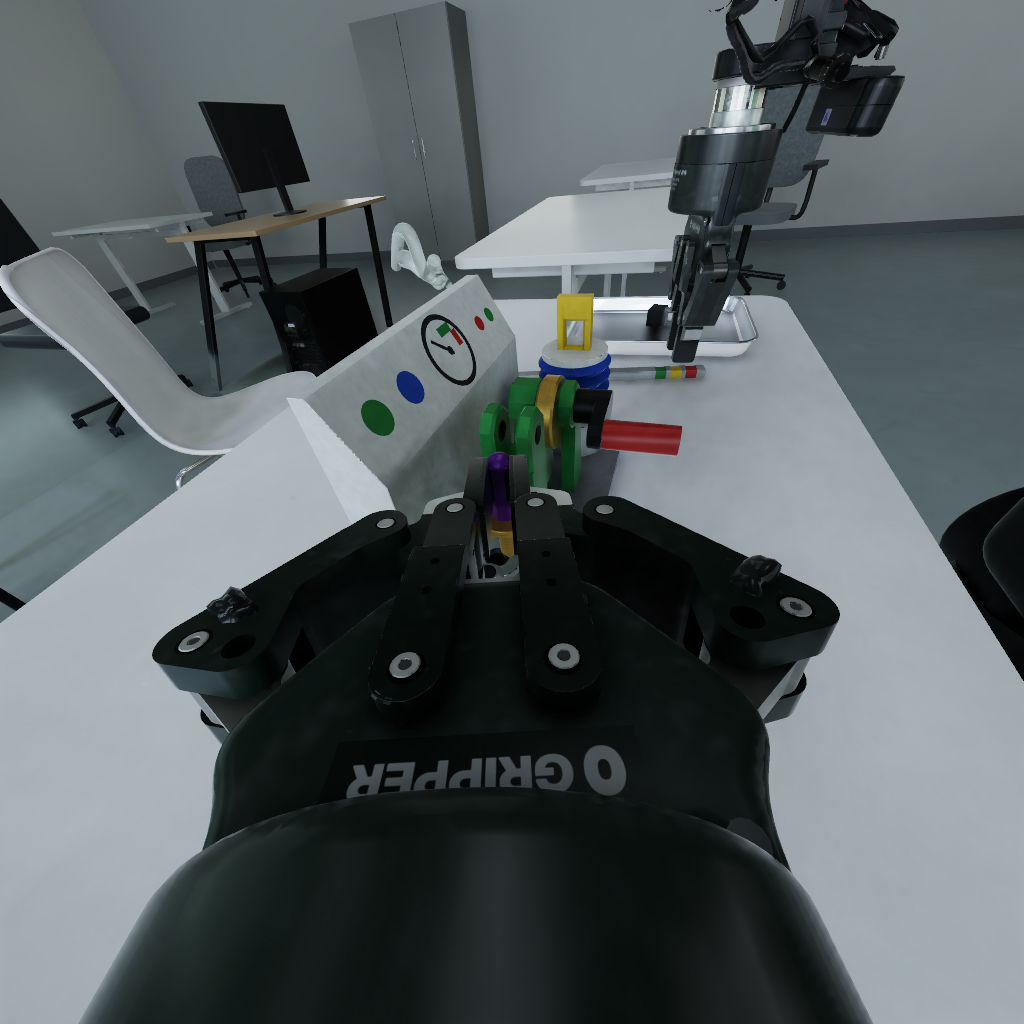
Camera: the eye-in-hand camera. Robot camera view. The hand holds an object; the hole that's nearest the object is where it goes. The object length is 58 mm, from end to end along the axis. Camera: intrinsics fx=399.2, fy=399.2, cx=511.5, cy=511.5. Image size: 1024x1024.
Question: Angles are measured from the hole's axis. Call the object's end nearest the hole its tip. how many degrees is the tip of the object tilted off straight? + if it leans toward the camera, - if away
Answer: -2.0°
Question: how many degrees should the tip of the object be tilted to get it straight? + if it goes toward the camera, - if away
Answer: +2.0°
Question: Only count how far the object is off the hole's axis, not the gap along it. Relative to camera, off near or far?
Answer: Near
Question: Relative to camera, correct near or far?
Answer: Far
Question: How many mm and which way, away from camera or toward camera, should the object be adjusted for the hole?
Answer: 9 mm away from the camera.
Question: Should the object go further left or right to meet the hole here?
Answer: left
